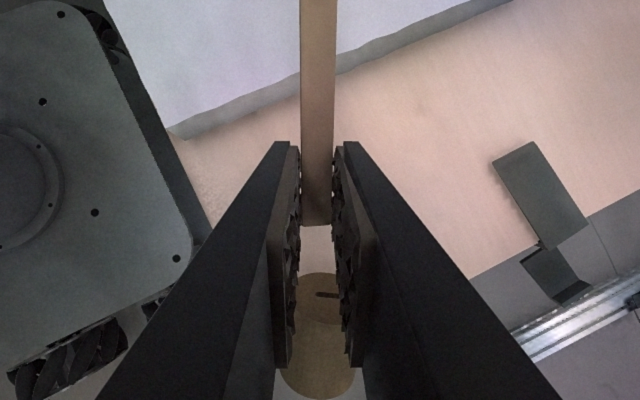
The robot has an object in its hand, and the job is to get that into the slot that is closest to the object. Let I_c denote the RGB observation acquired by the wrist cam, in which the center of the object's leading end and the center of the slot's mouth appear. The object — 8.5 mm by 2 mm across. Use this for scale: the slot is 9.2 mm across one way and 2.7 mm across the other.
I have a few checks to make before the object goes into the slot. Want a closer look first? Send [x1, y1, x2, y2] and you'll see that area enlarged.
[160, 90, 450, 380]
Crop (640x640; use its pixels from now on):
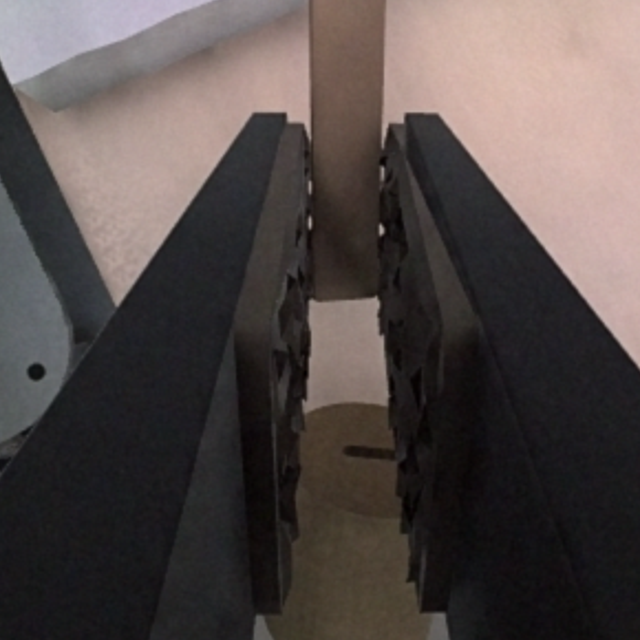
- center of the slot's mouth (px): x=373, y=453
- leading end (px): x=345, y=299
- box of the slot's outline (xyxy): [342, 445, 404, 461]
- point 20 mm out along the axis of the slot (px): x=394, y=329
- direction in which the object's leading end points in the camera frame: [-0.01, 0.94, 0.35]
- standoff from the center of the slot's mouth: 24.9 mm
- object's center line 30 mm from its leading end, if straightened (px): x=380, y=59
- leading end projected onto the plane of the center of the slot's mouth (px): x=321, y=462
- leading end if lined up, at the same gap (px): x=400, y=296

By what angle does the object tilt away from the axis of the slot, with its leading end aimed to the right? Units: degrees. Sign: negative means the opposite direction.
+7

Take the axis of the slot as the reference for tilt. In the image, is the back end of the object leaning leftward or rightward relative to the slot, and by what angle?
Leftward, 7°

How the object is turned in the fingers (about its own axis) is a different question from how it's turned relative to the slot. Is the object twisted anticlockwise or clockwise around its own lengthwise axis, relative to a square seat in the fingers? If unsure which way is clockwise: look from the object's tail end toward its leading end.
anticlockwise

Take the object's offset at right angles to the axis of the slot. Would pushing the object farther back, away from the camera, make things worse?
No

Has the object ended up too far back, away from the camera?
No

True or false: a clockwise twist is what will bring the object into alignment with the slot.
True
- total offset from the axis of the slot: 8.2 mm
